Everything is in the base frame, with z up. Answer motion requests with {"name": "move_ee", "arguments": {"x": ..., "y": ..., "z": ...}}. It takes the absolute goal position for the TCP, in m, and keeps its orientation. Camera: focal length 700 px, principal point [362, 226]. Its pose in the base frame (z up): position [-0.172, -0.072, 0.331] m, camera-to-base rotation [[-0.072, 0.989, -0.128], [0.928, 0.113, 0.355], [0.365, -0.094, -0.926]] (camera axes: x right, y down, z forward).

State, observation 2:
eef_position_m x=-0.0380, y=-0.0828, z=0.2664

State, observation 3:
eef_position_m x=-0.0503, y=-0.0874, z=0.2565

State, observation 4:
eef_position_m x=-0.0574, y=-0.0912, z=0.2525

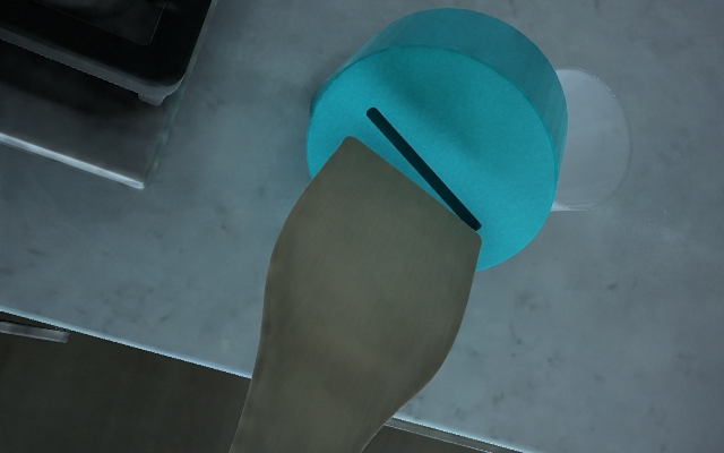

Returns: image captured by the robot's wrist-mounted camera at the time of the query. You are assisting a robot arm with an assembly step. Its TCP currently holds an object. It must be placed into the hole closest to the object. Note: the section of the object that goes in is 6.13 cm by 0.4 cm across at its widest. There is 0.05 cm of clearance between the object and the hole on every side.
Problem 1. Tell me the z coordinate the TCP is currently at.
0.2525
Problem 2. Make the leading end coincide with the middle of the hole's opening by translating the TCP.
{"name": "move_ee", "arguments": {"x": -0.0670, "y": -0.0812, "z": 0.2376}}
